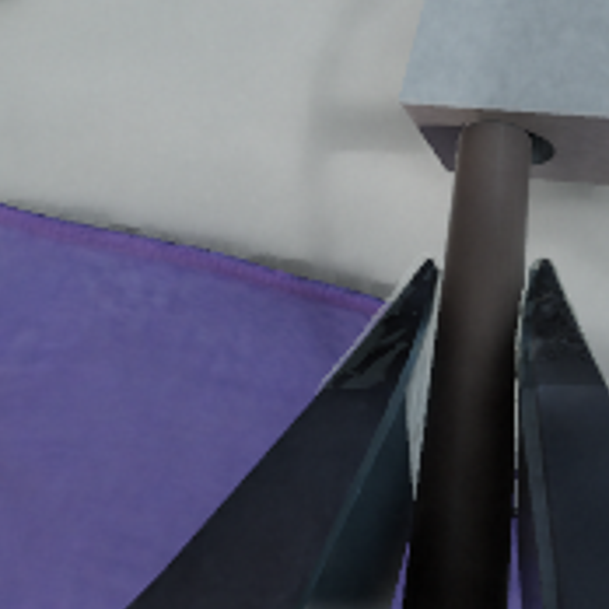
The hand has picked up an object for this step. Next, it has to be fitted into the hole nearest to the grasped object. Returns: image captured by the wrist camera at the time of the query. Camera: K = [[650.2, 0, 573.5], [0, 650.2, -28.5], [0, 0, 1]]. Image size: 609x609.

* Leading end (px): [495, 138]
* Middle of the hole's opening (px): [511, 147]
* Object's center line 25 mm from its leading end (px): [481, 305]
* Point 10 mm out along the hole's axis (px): [503, 206]
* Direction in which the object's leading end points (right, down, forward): [0.01, -0.81, 0.59]
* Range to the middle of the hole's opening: 11.8 cm
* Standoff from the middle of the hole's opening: 0.8 mm
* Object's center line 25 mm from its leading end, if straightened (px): [468, 306]

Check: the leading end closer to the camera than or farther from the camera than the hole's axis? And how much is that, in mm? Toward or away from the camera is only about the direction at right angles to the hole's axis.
5.9 mm closer

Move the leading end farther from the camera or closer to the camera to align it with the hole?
Farther

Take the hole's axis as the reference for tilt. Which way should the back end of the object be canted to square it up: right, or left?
It should be canted left.

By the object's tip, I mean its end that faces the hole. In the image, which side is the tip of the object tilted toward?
Left

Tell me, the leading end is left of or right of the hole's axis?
Left

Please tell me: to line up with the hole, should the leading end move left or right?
Right
